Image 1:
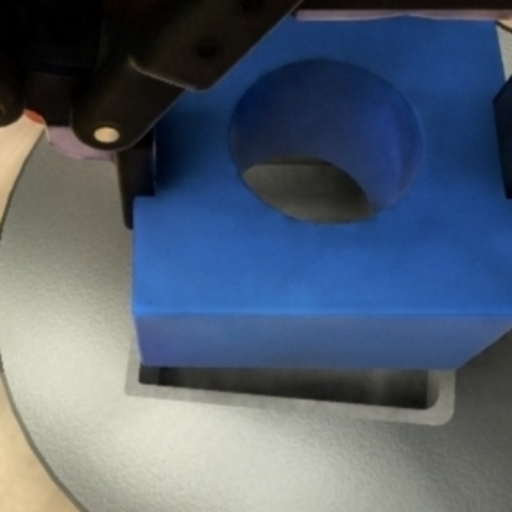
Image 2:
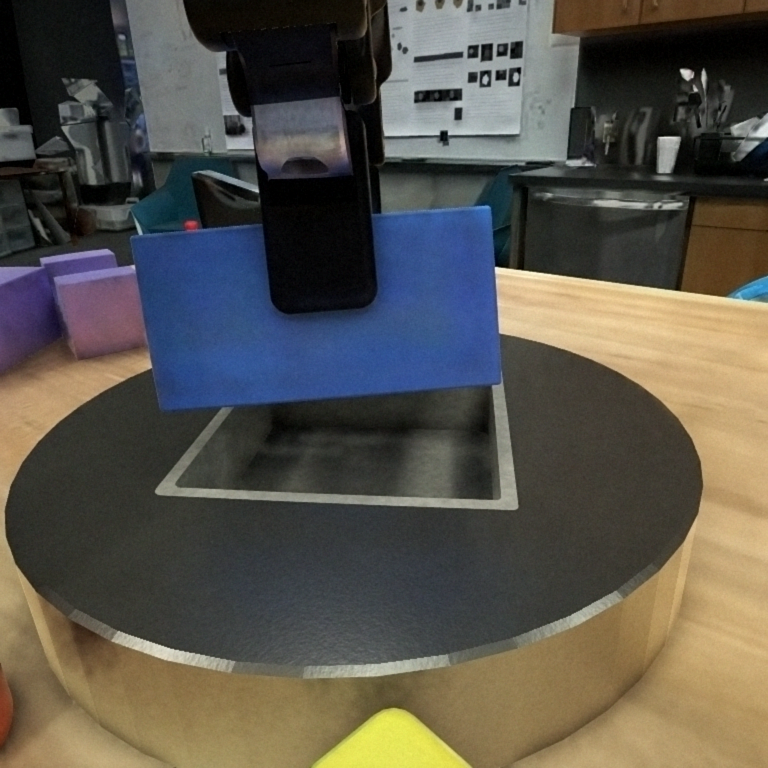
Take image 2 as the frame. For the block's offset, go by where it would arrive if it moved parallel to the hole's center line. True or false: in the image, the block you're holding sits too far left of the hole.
True
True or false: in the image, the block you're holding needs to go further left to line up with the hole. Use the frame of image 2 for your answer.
False
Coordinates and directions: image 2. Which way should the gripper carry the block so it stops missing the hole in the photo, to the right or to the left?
It should carry it to the right.
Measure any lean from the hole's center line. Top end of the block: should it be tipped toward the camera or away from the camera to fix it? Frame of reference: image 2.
toward
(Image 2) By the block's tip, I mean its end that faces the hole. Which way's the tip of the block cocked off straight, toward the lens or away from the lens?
Toward
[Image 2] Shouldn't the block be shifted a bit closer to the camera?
Yes
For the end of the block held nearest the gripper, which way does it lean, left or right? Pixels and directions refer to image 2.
left
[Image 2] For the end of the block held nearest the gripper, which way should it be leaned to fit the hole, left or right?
right
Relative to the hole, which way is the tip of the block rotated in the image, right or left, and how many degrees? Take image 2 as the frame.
Right, 2.2 degrees
